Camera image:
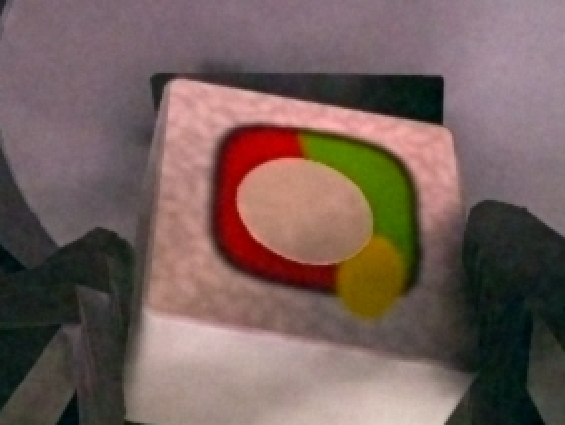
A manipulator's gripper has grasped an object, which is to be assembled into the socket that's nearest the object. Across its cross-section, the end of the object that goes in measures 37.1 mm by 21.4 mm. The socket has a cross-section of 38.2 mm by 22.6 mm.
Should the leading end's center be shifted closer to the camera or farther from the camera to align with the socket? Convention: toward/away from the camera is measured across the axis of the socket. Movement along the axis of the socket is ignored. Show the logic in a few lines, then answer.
Leading end at [292, 154], socket at [296, 143]
Gap along the axis ≈ 5.7 mm
Pushed straight in, it lands at [297, 129]
Its miss has a component of 14.0 px closer to the camera
Scale that way ≈ 6.01 px/mm
Offset = 14.0 / 6.01 = 2.3 mm
Answer: Farther
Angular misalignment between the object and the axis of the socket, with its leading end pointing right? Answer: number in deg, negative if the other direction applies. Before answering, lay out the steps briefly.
Leading end at [292, 154]
30 mm back along its center line: [287, 344]
If it were straight, that would be at [262, 315]
The difference has a component of 30.3 px right
At about 8.93 px/mm, that's 30.3 / 8.93 = 3.4 mm
Its rear end leans asin(3.4 / 30) = 7° that way, so its leading end points left
Answer: -7
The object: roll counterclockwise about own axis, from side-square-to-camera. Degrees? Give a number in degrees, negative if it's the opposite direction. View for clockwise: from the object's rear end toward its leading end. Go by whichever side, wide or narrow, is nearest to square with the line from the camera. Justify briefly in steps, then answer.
Across its leading end, its midline runs from [154, 130] to [428, 179]
Square to the camera, that would run from [153, 152] to [435, 157]
So it's rolled about 13° clockwise
Answer: -13
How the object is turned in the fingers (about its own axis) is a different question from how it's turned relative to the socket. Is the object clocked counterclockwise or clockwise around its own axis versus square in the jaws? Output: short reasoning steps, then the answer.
Across its leading end, its midline runs from [154, 130] to [428, 179]
Square in the fingers, that would run from [153, 154] to [435, 155]
So it's rolled about 14° clockwise
Answer: Clockwise
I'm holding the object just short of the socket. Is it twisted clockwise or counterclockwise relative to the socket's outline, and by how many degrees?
Clockwise, 17 degrees.
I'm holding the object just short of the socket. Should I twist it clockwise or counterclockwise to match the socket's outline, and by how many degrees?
Counterclockwise, 17 degrees.
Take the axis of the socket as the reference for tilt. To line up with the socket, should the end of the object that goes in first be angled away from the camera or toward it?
away
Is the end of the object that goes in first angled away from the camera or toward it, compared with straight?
toward
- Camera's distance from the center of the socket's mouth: 16.0 cm
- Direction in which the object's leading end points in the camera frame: [0.09, -0.75, 0.65]
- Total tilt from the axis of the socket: 10°
